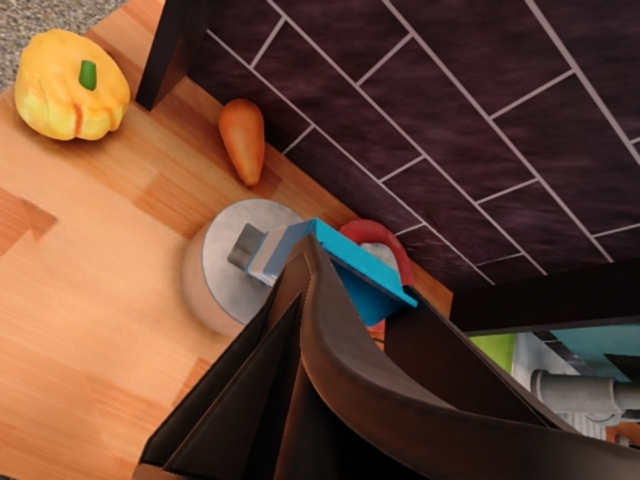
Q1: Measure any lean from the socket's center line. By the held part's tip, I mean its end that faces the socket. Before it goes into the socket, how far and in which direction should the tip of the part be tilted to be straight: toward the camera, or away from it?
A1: 17° toward the camera
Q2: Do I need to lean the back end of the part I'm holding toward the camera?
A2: No.
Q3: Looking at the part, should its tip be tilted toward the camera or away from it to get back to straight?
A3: toward
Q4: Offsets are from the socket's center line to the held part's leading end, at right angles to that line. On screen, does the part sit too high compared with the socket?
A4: No
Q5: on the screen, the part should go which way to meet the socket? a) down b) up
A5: b
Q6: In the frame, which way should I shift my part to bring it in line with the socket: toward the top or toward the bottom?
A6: top
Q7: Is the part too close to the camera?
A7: No.
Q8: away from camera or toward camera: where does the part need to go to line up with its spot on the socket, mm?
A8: toward camera, 3 mm
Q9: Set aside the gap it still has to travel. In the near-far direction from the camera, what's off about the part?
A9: It's too far from the camera.
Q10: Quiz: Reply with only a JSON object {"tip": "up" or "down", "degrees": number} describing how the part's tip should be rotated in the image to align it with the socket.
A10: {"tip": "down", "degrees": 8}
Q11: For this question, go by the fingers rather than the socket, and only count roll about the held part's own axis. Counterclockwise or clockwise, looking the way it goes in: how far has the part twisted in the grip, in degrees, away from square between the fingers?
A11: clockwise, 5 degrees
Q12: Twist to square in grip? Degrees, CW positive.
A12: -5°
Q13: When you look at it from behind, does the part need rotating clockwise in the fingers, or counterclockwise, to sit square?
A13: counterclockwise
